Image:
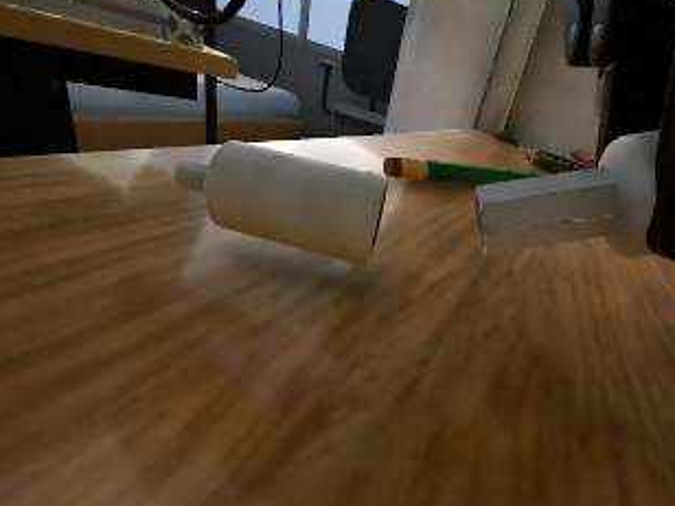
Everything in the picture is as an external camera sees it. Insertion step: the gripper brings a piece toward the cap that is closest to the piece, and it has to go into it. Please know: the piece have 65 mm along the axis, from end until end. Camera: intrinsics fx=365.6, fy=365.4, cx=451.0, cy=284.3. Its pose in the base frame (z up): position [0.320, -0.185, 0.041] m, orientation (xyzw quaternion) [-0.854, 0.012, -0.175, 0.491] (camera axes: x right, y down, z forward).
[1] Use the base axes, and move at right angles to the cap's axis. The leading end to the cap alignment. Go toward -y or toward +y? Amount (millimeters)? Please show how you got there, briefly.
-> Move toward the bottom of the picture ≈ 5.7 mm, along [-0.05, -0.32, -0.95]
Move away from the viewer ≈ 1.8 mm, along [0.14, 0.93, -0.33]
y: 5.7 × -0.32 + 1.8 × 0.93 = -0.1 mm
Answer: 0.1 mm -y
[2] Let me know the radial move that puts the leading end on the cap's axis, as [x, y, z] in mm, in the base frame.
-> [0.0, -0.2, -6.0]
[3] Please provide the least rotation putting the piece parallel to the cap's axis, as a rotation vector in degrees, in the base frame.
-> [4, 24, -1]
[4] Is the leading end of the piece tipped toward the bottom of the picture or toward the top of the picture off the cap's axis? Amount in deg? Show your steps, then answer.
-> Leading end at (480, 221)
30 mm back along its center line: (620, 200)
If it were straight, that would be at (604, 255)
The difference has a component of 55.2 px toward the top of the picture
At about 4.69 px/mm, that's 55.2 / 4.69 = 11.8 mm
Its tail end leans asin(11.8 / 30) = 23° that way, so its leading end points toward the bottom of the picture
Answer: 23° down
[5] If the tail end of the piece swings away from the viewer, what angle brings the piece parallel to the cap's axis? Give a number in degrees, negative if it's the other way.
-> +7
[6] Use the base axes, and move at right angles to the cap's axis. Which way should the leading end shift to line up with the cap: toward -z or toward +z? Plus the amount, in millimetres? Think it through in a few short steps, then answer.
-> Move toward the bottom of the picture ≈ 5.7 mm, along [-0.05, -0.32, -0.95]
Move away from the viewer ≈ 1.8 mm, along [0.14, 0.93, -0.33]
z: 5.7 × -0.95 + 1.8 × -0.33 = -6.0 mm
Answer: 6.0 mm -z
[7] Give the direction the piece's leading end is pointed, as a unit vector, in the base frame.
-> [-0.90, 0.12, -0.41]
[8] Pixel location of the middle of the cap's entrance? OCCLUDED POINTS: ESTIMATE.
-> (378, 223)
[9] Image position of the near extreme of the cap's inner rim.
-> (376, 224)
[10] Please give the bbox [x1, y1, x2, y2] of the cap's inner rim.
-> [369, 183, 387, 261]
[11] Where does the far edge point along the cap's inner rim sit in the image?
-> (380, 222)
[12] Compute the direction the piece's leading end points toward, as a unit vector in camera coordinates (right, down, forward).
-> [-0.99, 0.15, 0.01]
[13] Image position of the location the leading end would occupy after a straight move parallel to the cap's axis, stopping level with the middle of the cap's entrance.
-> (384, 195)
